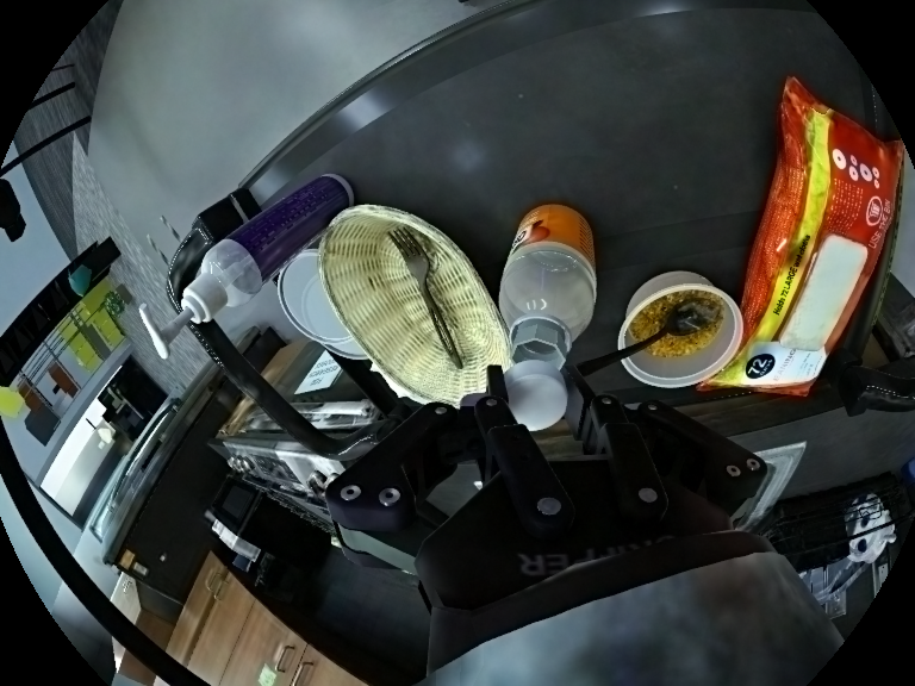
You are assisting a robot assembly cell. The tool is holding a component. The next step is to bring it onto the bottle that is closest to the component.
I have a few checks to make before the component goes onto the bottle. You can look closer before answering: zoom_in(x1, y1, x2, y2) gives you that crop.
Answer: zoom_in(470, 330, 590, 450)
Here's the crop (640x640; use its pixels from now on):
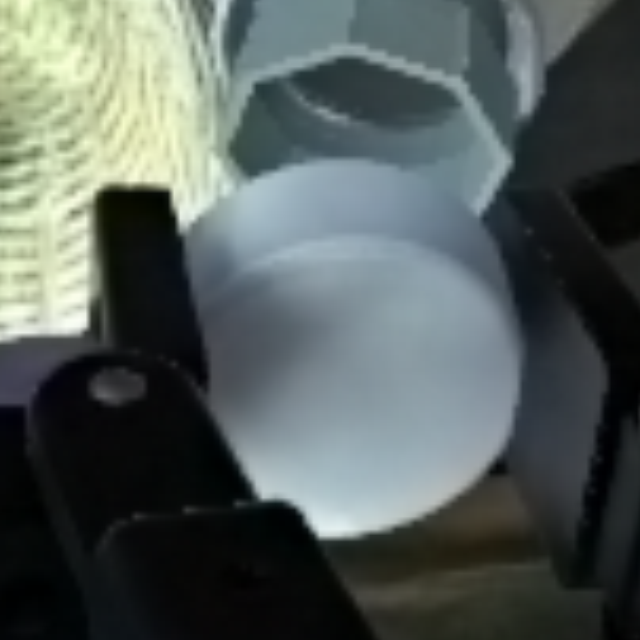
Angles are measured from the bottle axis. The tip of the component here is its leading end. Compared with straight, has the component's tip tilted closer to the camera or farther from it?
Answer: Farther from the camera.
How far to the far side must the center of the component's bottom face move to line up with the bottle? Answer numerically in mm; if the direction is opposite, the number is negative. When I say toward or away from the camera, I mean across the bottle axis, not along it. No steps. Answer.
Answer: -10.8
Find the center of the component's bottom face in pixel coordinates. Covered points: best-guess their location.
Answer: (330, 312)
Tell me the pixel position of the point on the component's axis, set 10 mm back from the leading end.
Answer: (340, 377)
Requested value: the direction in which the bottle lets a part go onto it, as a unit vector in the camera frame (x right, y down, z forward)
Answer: [0.28, -0.68, 0.68]
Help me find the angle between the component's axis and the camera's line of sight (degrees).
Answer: 36
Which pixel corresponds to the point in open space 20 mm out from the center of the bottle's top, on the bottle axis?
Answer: (334, 323)
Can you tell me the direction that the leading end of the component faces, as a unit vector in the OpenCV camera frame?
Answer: [0.09, -0.47, 0.88]
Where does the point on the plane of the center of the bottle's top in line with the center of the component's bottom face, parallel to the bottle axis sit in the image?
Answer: (343, 233)
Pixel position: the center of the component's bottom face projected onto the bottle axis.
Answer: (348, 239)
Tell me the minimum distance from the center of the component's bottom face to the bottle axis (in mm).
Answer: 10.8
